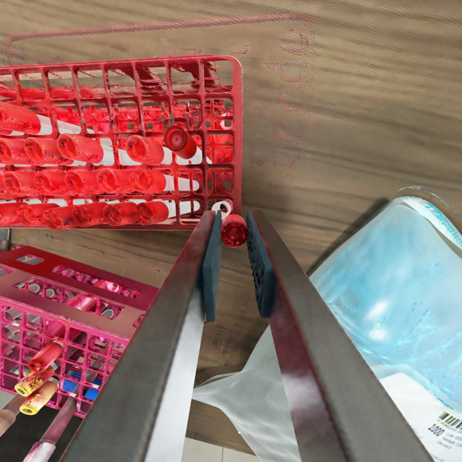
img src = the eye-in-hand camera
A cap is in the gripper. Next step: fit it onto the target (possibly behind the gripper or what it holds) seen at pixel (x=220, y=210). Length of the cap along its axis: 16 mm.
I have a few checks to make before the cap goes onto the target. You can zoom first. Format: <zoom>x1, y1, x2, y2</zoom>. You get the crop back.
<zoom>190, 180, 290, 280</zoom>
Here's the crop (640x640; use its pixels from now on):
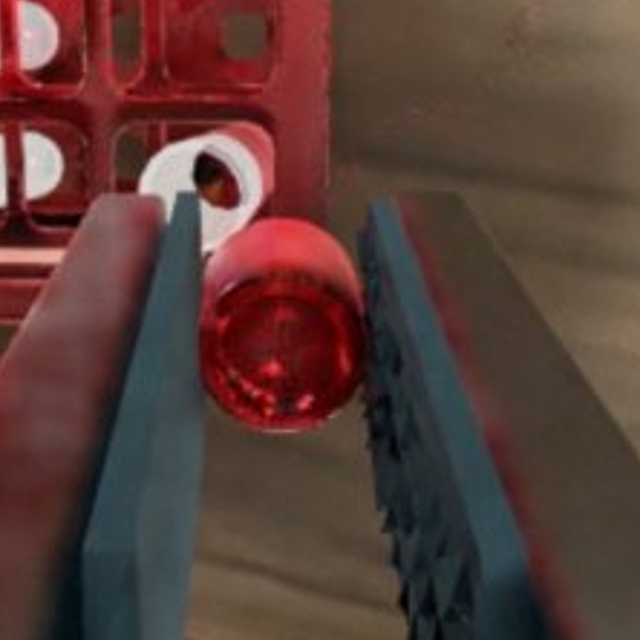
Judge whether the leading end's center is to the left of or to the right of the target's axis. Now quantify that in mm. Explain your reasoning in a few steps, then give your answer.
Leading end at (279, 293), target at (194, 197)
Gap along the axis ≈ 8.0 mm
Pushed straight on, it lands at (283, 278)
Its miss has a component of 88.8 px to the right
Scale that way ≈ 9.95 px/mm
Offset = 88.8 / 9.95 = 8.9 mm
Final answer: 8.9 mm right
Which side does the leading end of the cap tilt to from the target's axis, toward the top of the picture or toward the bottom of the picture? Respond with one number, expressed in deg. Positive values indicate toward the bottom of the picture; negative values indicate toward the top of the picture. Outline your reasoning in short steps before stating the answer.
Leading end at (279, 293)
10 mm back along its center line: (280, 329)
If it were straight, that would be at (273, 314)
The difference has a component of 15.6 px toward the bottom of the picture
At about 11.59 px/mm, that's 15.6 / 11.59 = 1.3 mm
Its rear end leans asin(1.3 / 10) = 7° that way, so its leading end points toward the top of the picture
Final answer: -7
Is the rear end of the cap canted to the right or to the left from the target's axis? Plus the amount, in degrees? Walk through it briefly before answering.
Leading end at (279, 293)
10 mm back along its center line: (280, 329)
If it were straight, that would be at (273, 314)
The difference has a component of 7.6 px to the right
At about 11.82 px/mm, that's 7.6 / 11.82 = 0.6 mm
Its rear end leans asin(0.6 / 10) = 3° that way, so its leading end points to the left
Final answer: 3° right
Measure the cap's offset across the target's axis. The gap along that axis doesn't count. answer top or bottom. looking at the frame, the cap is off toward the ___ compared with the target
bottom
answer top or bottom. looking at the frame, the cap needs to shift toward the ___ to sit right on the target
top
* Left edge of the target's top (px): (137, 197)
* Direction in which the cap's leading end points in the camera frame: [0.00, -0.34, 0.94]
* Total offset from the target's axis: 12.0 mm
